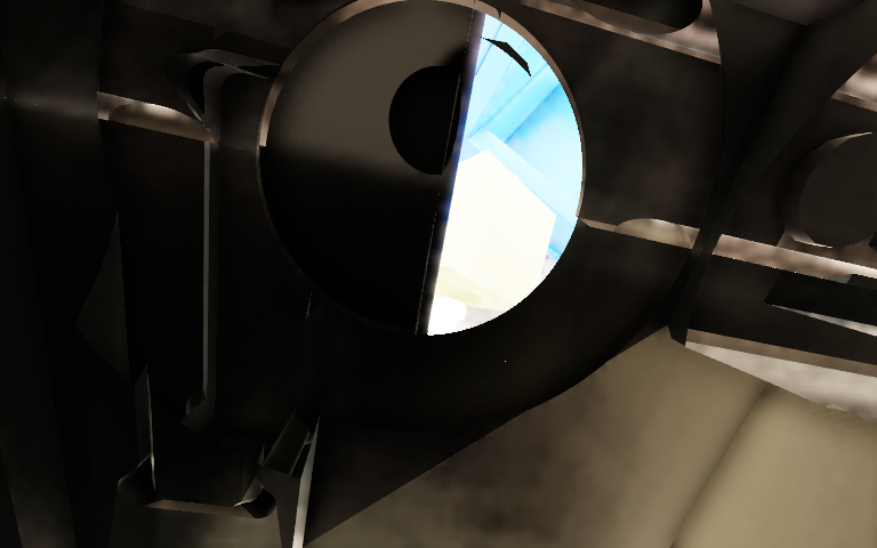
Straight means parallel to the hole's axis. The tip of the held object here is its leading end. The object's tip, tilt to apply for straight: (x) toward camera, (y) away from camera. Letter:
x
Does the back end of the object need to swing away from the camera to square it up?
Yes
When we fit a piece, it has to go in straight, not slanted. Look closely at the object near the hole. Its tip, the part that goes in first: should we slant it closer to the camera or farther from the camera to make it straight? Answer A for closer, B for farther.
A
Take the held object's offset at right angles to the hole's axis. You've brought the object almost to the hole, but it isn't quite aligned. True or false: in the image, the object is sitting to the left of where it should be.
True
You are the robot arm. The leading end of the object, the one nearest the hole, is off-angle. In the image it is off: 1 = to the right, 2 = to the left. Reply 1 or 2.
2
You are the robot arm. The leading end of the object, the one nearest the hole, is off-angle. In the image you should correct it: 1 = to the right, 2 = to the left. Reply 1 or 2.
1
